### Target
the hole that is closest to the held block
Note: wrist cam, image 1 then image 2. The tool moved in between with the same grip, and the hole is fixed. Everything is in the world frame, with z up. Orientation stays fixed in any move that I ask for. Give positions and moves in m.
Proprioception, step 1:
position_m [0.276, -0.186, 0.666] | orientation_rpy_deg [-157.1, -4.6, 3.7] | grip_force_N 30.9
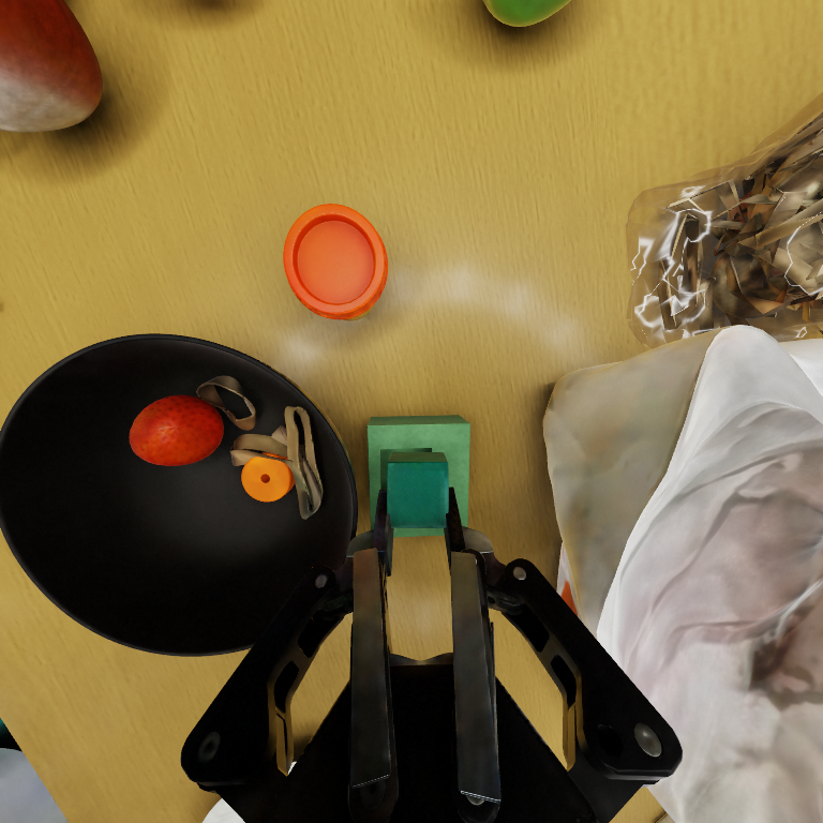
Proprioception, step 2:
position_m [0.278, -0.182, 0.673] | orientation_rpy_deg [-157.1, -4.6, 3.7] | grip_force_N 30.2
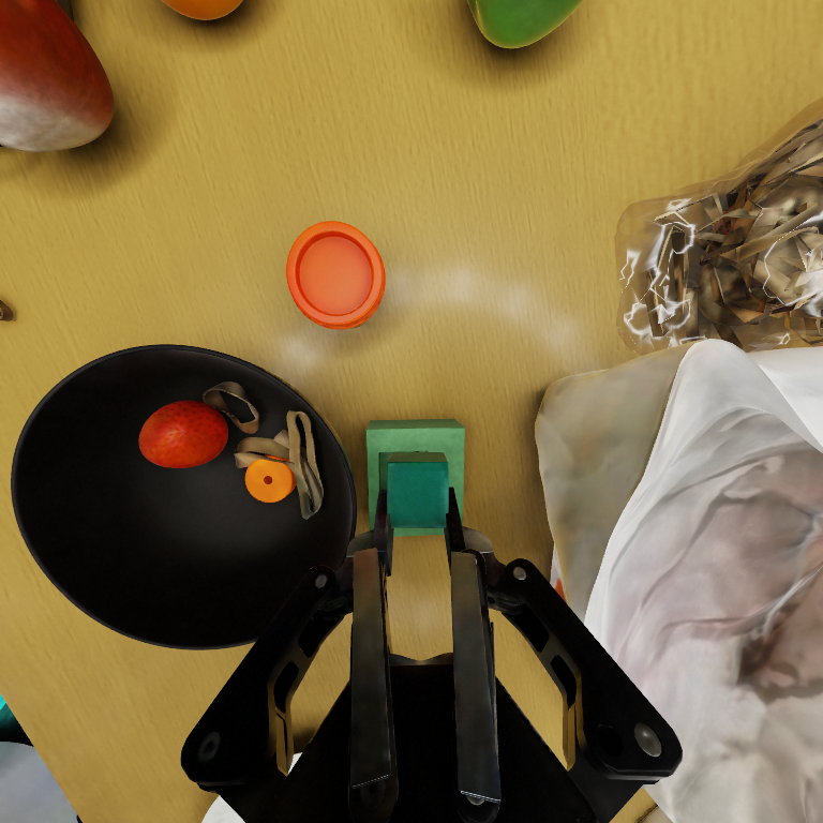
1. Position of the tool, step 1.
[0.276, -0.186, 0.666]
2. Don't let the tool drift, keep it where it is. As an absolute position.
[0.278, -0.182, 0.673]
